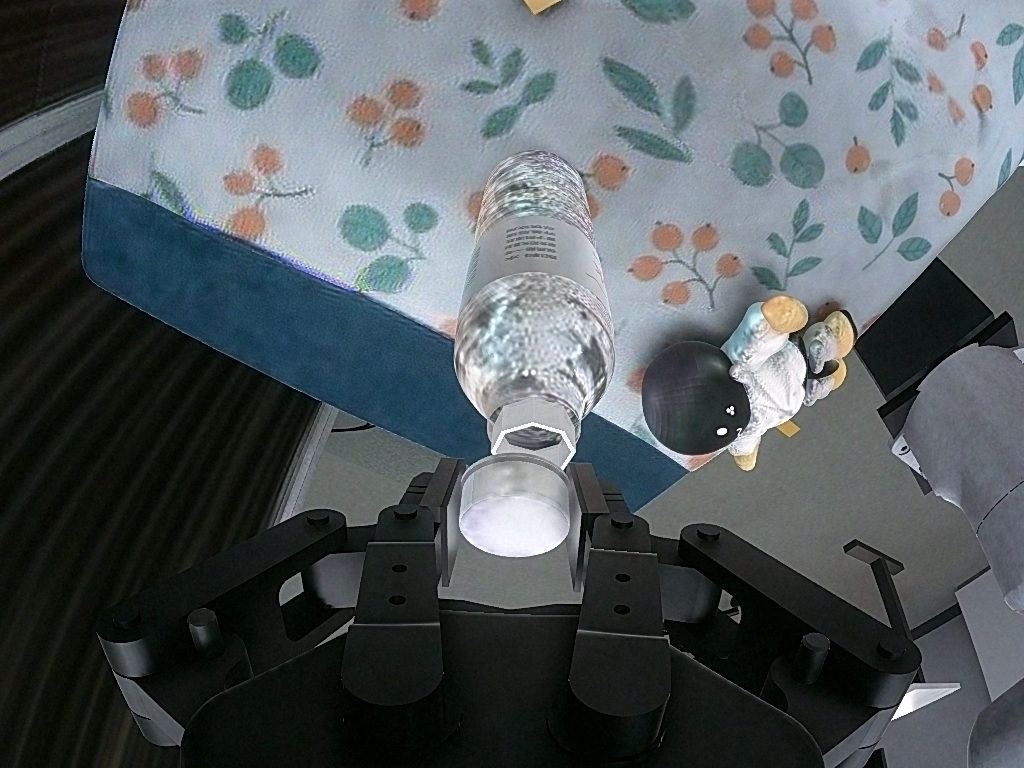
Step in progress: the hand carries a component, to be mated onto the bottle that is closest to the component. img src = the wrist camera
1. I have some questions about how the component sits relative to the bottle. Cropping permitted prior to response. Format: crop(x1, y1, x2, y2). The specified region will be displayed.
crop(410, 360, 630, 580)
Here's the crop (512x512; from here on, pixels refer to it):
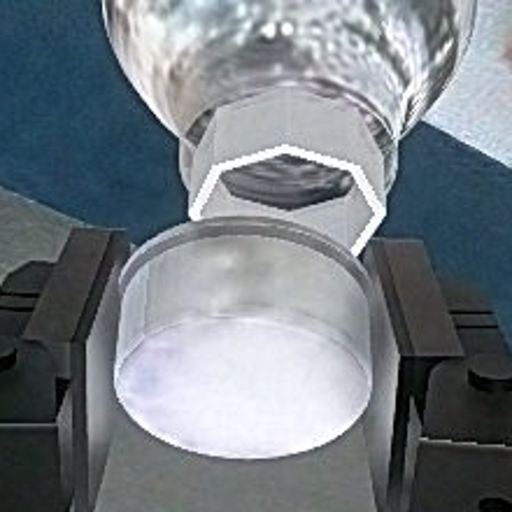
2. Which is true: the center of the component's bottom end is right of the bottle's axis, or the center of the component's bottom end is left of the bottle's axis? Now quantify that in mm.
Left, 4.9 mm
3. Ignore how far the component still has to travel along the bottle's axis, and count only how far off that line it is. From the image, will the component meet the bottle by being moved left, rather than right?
No
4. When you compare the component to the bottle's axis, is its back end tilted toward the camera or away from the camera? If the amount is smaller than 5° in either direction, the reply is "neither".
neither
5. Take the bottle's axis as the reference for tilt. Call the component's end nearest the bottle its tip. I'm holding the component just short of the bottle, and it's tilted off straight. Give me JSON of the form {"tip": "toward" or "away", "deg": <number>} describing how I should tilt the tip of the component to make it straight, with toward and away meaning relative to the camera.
{"tip": "toward", "deg": 1.7}
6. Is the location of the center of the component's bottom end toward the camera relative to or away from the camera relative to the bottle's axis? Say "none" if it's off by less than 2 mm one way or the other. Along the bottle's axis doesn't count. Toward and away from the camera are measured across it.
none
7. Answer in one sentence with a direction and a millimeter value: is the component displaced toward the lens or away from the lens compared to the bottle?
It is displaced 0.9 mm toward the lens.
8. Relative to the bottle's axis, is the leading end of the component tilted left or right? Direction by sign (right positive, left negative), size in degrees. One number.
-0.2
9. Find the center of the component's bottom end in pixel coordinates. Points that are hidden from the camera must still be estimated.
[245, 301]
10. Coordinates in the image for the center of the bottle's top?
[287, 214]
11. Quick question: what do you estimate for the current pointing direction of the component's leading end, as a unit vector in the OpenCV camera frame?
[0.03, -0.64, 0.77]
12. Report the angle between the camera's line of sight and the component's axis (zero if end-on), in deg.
50.9°
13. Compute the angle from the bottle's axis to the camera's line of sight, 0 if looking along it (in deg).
48.6°
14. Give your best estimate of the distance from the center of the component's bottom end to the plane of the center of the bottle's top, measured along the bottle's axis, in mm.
15.2 mm
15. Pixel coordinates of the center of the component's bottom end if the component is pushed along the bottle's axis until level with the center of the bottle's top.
[249, 209]
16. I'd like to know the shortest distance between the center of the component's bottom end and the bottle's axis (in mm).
5.0 mm
